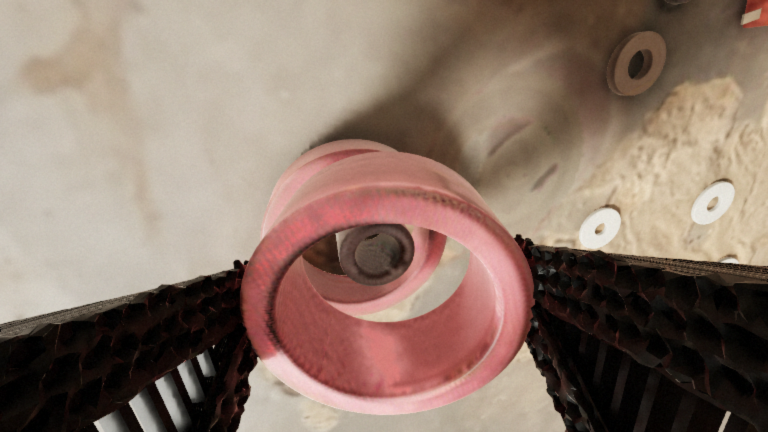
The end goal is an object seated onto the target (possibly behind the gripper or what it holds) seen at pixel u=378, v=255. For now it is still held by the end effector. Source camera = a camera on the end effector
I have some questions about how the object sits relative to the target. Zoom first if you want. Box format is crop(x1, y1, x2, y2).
crop(210, 120, 520, 430)
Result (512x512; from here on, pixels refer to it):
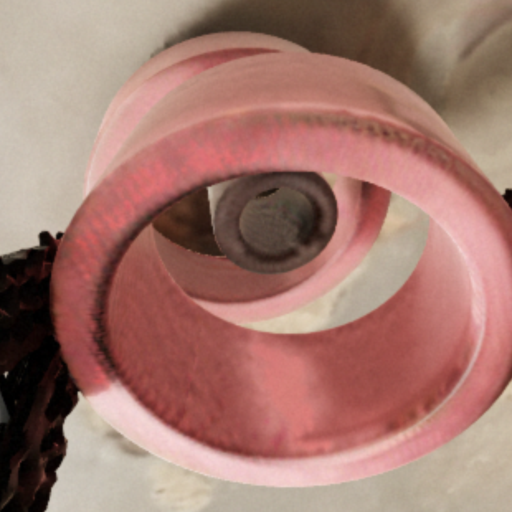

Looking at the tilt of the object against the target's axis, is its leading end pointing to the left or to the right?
right

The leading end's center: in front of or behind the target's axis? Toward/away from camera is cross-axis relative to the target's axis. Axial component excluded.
in front

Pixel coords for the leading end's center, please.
[291, 227]

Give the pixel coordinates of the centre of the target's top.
[278, 223]

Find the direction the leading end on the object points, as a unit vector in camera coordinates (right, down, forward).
[-0.01, -0.43, 0.90]

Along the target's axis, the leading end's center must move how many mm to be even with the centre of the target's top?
11 mm

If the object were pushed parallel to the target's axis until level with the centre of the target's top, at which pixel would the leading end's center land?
[280, 200]
